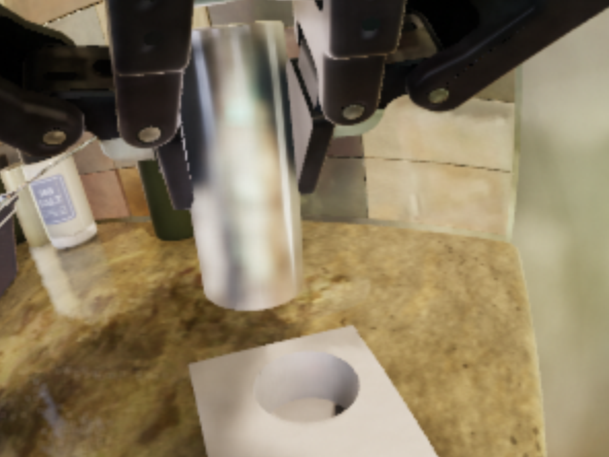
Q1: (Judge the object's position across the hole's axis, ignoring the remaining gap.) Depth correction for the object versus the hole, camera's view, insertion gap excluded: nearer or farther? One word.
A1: nearer
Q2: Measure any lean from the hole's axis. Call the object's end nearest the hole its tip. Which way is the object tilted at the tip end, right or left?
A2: Left
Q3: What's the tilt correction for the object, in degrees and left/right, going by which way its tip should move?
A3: 3° right
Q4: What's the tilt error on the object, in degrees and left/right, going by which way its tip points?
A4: 3° left
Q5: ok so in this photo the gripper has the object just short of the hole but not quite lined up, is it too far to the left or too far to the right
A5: too far to the left
